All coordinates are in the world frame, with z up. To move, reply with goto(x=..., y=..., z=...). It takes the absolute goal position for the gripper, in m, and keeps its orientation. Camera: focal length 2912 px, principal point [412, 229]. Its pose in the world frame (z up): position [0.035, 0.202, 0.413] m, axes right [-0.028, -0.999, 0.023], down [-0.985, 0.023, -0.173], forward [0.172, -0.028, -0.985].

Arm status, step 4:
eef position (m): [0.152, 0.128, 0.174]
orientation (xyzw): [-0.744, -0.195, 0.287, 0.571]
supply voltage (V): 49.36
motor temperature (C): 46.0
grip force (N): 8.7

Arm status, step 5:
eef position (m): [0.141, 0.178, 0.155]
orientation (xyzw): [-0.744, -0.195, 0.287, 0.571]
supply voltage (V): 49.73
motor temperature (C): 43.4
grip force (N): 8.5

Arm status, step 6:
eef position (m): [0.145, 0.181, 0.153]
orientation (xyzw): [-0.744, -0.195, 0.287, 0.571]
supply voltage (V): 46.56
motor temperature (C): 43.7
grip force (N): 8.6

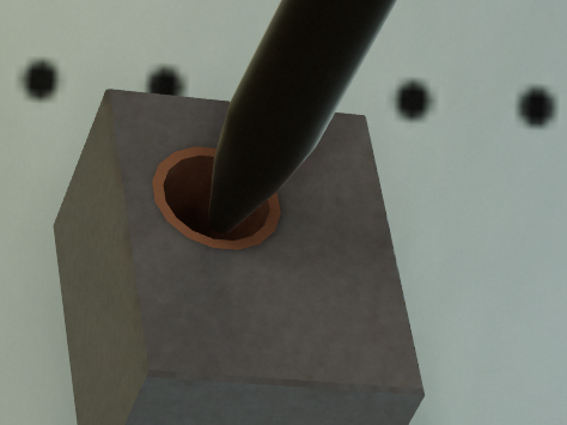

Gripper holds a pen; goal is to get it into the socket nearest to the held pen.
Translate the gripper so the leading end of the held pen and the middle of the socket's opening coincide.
goto(x=0.149, y=0.182, z=0.149)
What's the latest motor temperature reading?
43.7 C
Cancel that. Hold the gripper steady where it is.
goto(x=0.145, y=0.181, z=0.153)
